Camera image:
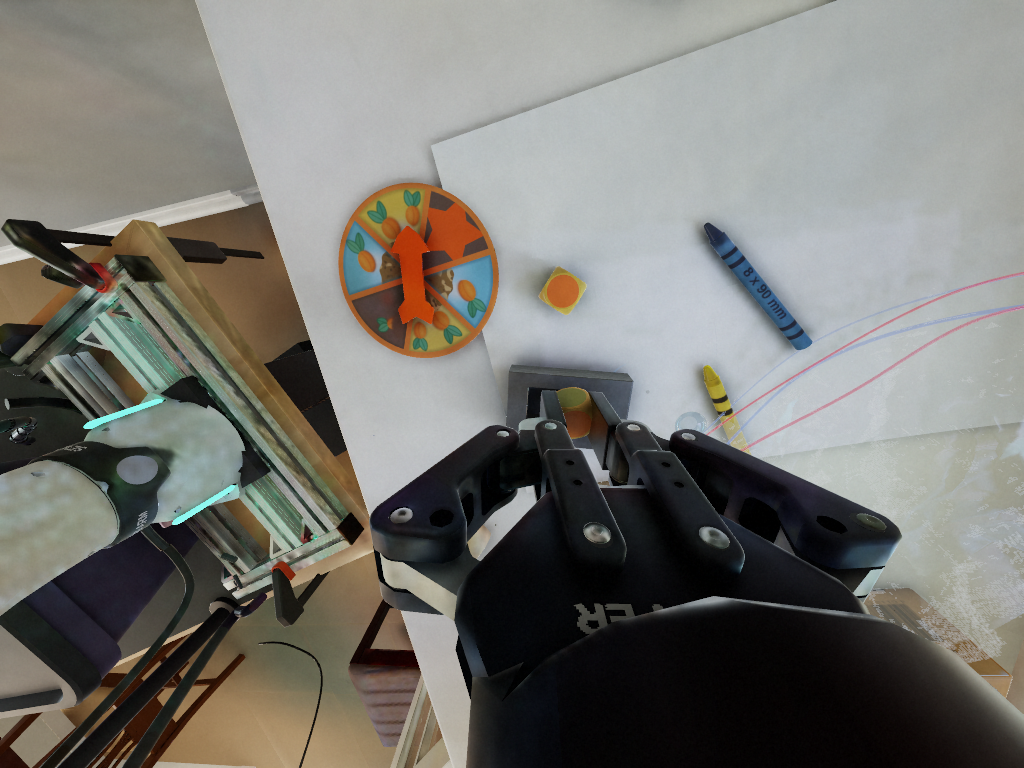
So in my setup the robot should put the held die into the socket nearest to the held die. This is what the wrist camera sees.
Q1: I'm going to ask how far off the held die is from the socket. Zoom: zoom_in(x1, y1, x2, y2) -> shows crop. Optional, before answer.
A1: zoom_in(500, 320, 630, 450)
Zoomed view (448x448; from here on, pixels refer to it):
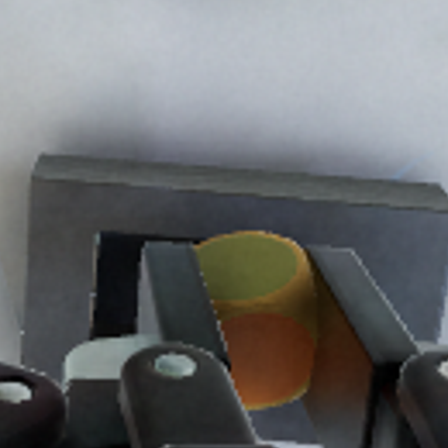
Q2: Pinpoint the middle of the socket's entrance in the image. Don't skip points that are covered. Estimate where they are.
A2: [154, 294]
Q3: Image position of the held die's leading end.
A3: [237, 282]
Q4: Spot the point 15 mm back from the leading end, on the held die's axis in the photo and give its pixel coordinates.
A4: [252, 341]
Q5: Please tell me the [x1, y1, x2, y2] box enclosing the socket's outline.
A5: [88, 230, 223, 357]
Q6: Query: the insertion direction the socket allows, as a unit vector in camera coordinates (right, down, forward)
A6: [0.11, -0.30, 0.95]
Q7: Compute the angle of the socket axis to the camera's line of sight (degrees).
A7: 21°
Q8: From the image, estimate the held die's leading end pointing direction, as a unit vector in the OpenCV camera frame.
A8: [0.00, -0.52, 0.86]
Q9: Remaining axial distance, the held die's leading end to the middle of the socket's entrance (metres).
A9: 0.0135 m
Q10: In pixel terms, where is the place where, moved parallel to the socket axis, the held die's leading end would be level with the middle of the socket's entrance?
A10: [233, 254]
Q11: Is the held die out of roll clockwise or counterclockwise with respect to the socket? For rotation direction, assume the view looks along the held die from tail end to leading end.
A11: Counterclockwise
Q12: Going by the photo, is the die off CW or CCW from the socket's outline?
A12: It's off 13° CCW.
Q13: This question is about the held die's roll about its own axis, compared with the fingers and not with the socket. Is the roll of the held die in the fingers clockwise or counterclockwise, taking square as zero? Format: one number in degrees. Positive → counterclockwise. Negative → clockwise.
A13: +13
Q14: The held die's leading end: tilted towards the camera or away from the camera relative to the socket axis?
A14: Towards
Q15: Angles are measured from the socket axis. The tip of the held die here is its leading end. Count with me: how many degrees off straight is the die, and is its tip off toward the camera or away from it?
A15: 14 degrees, toward the camera.
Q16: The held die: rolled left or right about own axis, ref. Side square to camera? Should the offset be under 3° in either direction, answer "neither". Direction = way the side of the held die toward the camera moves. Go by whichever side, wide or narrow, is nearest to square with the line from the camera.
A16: Right
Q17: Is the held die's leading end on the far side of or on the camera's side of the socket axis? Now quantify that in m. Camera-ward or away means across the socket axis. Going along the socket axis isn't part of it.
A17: Camera's side, 0.0067 m
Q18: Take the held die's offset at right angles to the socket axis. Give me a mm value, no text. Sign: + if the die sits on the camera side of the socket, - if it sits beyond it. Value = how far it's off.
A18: 6.7
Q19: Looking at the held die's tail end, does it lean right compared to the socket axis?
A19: Yes
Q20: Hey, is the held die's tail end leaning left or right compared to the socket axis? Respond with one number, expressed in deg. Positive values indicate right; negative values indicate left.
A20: +5
